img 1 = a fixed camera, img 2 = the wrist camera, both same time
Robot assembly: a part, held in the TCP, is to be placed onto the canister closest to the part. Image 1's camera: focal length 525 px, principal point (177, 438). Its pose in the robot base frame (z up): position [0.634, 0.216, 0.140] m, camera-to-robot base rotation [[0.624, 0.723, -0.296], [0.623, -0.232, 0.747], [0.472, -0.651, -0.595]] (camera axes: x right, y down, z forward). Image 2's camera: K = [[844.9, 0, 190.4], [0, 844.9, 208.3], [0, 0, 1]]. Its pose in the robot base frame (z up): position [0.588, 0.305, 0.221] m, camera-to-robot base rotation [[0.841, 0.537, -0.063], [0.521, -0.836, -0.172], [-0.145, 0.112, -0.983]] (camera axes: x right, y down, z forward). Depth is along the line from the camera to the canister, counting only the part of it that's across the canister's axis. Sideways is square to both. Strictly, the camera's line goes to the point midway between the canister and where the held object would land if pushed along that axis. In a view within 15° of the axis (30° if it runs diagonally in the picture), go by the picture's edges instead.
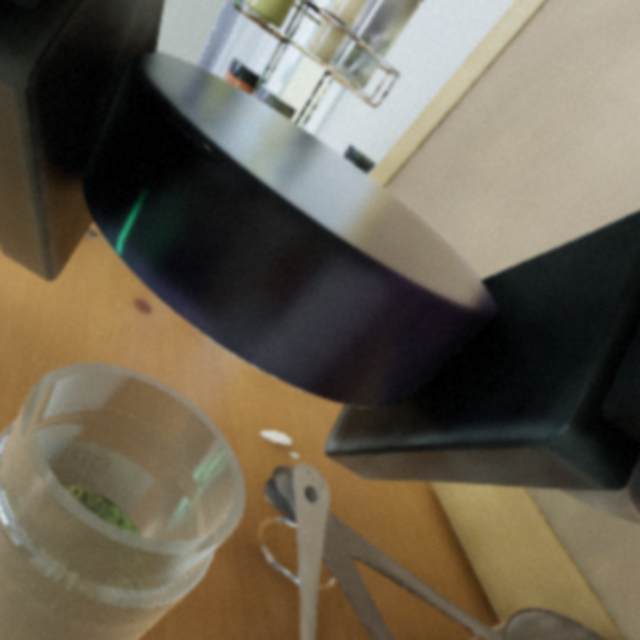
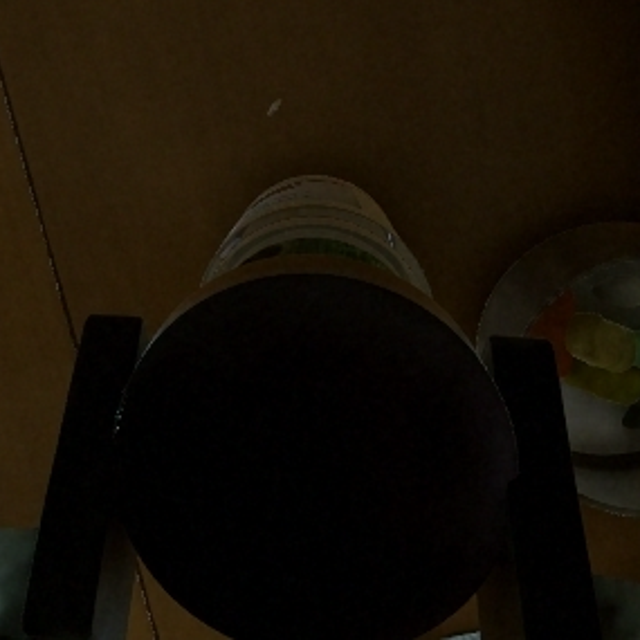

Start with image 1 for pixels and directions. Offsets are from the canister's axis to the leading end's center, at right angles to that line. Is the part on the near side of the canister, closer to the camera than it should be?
Yes
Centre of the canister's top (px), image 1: (142, 447)
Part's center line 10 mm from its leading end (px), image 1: (314, 192)
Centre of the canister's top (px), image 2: (312, 342)
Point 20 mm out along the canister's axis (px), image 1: (206, 352)
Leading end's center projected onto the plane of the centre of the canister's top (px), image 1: (137, 453)
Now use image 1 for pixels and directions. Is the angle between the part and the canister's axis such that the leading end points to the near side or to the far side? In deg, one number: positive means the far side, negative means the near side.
1
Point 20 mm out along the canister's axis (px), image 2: (312, 381)
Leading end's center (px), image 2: (308, 431)
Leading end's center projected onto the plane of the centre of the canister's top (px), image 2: (310, 354)
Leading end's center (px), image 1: (260, 271)
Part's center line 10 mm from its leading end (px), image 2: (308, 466)
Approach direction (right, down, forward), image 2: [0.14, -0.11, 0.98]
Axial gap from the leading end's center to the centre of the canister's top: 34 mm
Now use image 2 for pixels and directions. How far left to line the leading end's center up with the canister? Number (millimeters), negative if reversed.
0
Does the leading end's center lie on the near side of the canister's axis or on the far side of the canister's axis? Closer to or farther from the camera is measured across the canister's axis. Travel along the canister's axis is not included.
Far side
